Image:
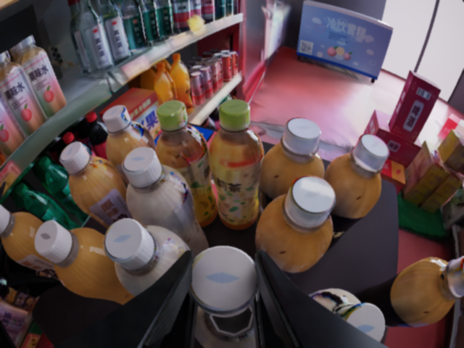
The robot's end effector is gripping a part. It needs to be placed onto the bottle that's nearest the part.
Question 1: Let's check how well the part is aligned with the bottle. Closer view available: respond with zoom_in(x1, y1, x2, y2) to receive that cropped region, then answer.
zoom_in(150, 178, 320, 348)
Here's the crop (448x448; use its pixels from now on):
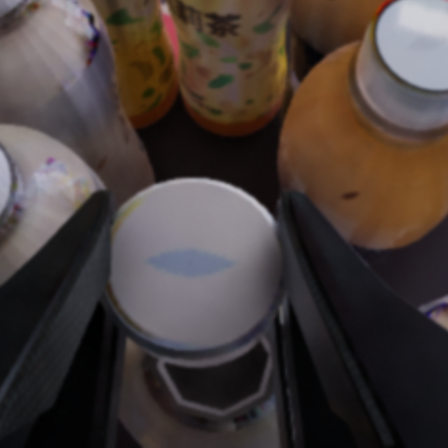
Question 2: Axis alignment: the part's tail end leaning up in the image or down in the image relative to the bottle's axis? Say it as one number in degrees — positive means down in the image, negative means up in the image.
-3
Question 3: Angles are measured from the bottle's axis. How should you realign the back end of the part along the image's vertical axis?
Tilt it down
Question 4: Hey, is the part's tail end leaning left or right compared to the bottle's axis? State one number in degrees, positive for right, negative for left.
-1
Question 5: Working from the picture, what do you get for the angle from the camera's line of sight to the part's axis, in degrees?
12
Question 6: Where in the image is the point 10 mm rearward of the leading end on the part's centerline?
(193, 274)
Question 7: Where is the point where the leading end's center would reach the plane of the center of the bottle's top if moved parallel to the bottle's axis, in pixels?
(198, 292)
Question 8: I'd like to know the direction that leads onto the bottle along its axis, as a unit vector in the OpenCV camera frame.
[0.00, 0.63, 0.78]
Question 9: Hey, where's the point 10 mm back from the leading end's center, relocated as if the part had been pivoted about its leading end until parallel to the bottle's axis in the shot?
(194, 278)
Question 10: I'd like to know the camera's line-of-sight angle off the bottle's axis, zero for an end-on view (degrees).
1
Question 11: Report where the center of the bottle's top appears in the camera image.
(217, 360)
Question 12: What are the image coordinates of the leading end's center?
(196, 286)
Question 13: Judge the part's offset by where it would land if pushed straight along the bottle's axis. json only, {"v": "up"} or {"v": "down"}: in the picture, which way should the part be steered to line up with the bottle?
{"v": "down"}
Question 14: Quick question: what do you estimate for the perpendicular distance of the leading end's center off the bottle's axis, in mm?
14.4
